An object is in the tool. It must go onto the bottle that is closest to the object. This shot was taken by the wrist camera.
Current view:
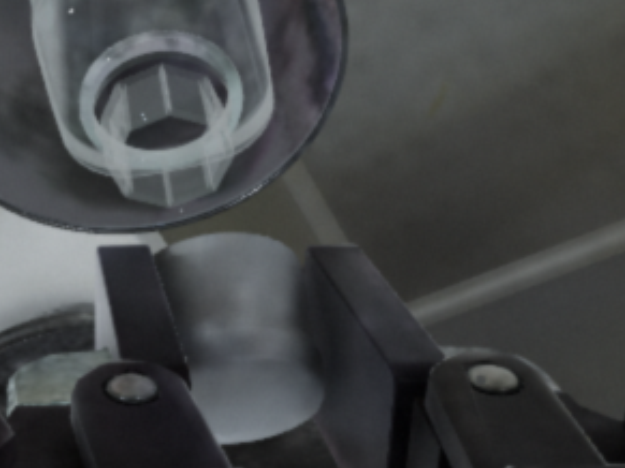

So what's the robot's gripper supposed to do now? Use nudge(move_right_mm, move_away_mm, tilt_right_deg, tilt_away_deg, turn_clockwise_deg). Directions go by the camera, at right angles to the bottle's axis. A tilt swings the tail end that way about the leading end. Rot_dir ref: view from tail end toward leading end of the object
nudge(-3.5, -10.1, 1, -14, 0)
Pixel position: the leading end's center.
(216, 279)
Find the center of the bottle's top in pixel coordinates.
(169, 159)
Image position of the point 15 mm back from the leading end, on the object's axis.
(231, 378)
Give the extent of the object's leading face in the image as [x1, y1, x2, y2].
[131, 230, 301, 323]
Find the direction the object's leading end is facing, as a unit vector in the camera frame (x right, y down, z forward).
[-0.05, -0.78, 0.63]
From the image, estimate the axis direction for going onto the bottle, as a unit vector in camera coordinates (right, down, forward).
[-0.01, -0.61, 0.79]
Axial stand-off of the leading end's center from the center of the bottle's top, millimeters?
15 mm
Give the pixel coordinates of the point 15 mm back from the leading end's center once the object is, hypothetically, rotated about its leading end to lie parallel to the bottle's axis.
(231, 362)
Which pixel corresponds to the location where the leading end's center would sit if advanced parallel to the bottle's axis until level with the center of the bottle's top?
(203, 208)
